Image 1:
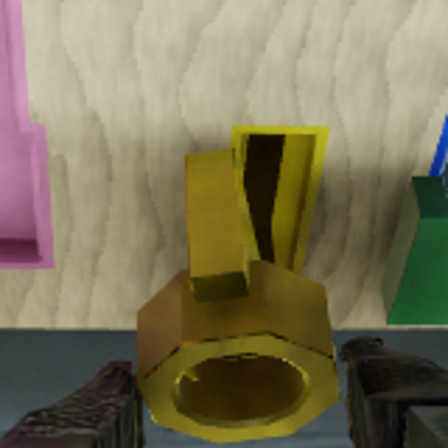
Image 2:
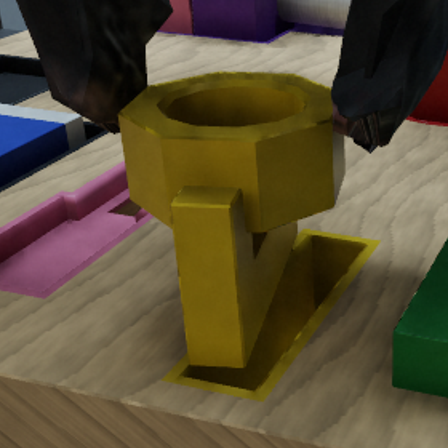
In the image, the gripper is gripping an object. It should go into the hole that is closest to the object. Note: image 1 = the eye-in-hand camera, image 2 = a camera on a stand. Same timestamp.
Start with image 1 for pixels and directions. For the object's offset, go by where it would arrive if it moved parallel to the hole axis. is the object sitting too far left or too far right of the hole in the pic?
too far left

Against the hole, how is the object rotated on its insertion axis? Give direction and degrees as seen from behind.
Anticlockwise 14°

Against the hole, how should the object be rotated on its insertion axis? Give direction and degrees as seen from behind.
Clockwise 14°

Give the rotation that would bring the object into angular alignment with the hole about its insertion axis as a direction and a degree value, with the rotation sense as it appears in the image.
clockwise 14 deg

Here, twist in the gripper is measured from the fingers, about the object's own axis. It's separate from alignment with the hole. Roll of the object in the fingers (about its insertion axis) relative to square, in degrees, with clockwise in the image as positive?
-8°

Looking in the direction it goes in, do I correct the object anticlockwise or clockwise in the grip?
clockwise

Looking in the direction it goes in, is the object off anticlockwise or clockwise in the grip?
anticlockwise
